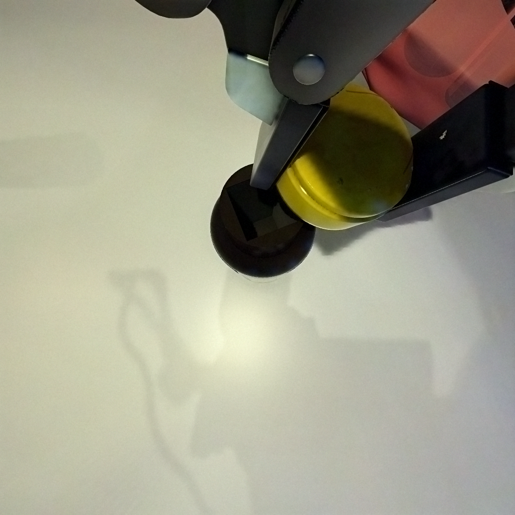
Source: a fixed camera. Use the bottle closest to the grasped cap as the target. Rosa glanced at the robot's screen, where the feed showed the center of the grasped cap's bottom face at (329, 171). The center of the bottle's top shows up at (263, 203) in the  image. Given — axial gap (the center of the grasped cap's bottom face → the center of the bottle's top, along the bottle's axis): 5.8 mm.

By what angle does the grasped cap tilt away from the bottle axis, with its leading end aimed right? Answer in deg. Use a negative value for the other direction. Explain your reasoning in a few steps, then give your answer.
Leading end at (329, 171)
10 mm back along its center line: (347, 155)
If it were straight, that would be at (339, 154)
The difference has a component of 7.8 px right
At about 3.45 px/mm, that's 7.8 / 3.45 = 2.3 mm
Its back end leans asin(2.3 / 10) = 13° that way, so its leading end points left
Answer: -13

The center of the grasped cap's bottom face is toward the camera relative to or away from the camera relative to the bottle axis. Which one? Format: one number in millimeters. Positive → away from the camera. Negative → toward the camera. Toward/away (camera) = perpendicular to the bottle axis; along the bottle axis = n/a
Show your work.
Leading end at (329, 171), bottle at (263, 203)
Gap along the axis ≈ 5.8 mm
Pushed straight on, it lands at (324, 179)
Its miss has a component of 41.6 px away from the camera
Scale that way ≈ 2.66 px/mm
Offset = 41.6 / 2.66 = 15.6 mm
Answer: 15.6

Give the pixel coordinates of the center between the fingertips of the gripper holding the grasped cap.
(322, 178)

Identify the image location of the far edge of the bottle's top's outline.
(278, 163)

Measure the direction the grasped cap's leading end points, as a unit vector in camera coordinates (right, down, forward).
[-0.23, 0.12, 0.97]

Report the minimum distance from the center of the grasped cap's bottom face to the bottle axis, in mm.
23.6 mm
